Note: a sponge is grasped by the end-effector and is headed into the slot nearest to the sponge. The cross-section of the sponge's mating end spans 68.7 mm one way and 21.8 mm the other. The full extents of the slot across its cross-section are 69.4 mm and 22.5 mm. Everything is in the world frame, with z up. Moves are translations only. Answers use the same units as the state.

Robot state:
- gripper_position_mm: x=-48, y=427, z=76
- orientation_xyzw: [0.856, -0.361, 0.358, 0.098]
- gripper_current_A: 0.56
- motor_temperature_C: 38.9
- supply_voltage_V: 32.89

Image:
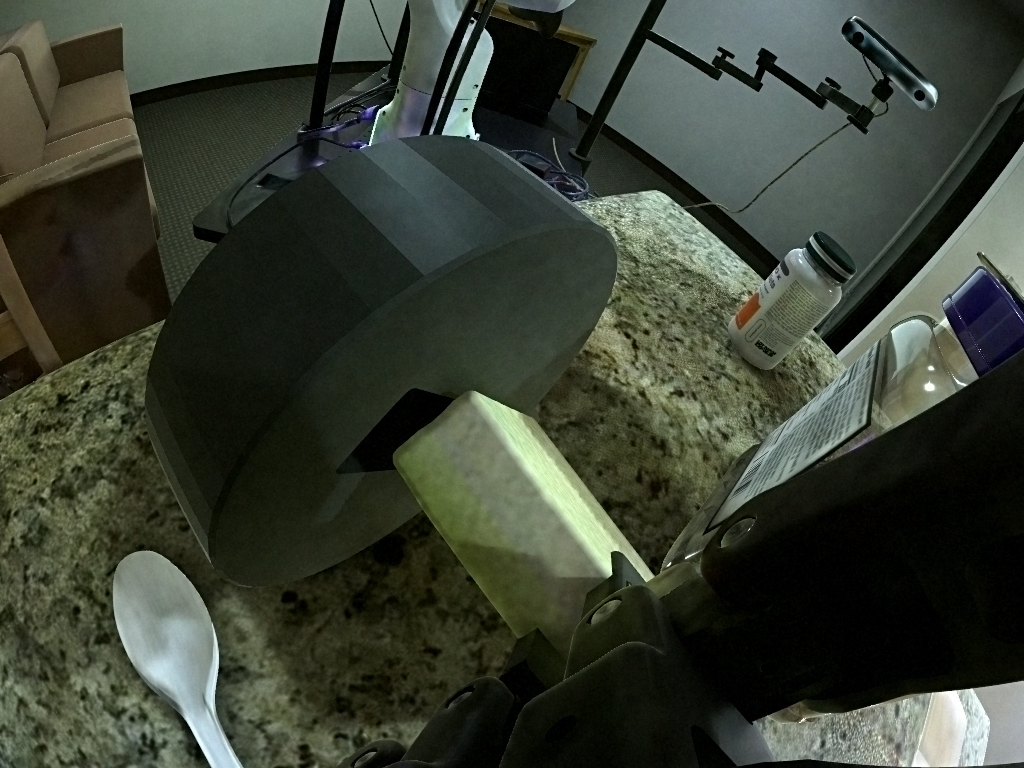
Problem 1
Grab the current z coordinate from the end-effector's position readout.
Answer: 76

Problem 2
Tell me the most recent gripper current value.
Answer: 0.56 A
